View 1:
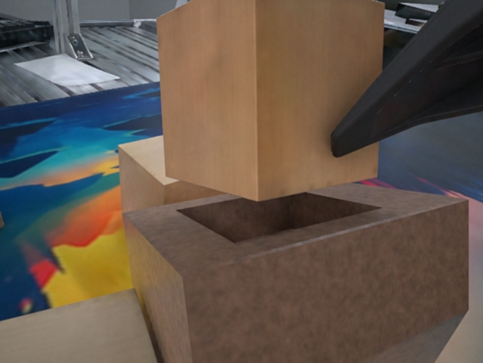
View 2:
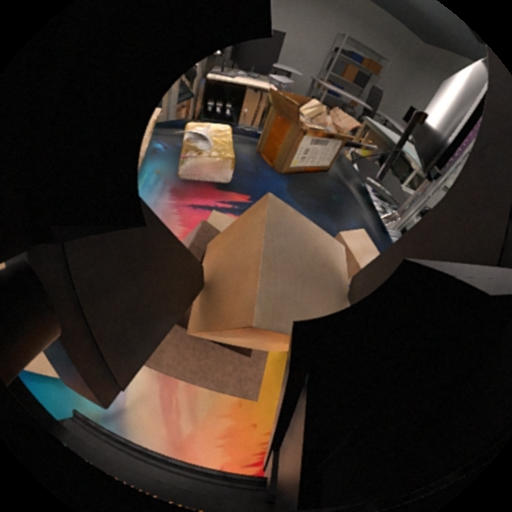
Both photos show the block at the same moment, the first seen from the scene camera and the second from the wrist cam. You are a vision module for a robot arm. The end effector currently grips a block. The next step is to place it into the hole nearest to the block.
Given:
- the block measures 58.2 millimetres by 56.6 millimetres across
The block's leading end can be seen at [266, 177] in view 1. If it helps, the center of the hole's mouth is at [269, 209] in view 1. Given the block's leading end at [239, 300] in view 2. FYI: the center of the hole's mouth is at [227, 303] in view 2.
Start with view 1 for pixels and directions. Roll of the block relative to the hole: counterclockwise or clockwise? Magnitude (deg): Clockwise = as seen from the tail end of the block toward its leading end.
10° counterclockwise

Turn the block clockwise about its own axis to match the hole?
Yes

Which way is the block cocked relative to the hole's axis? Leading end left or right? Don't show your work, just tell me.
Left

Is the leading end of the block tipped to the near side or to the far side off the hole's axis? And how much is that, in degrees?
1° to the far side

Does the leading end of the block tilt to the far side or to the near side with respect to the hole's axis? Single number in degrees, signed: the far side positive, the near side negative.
+1
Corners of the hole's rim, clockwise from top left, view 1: [175, 210], [288, 188], [383, 207], [235, 244]
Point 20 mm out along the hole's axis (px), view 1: [265, 157]
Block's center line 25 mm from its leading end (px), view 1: [266, 110]
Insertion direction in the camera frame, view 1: [0.09, 0.98, 0.15]
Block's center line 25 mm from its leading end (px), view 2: [264, 291]
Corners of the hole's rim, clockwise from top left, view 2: [206, 246], [266, 288], [250, 358], [173, 323]
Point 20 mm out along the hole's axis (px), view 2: [246, 297]
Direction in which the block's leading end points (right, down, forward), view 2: [-0.60, 0.34, 0.72]
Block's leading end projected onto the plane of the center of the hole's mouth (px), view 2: [228, 303]
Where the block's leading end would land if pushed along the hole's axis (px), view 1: [269, 208]
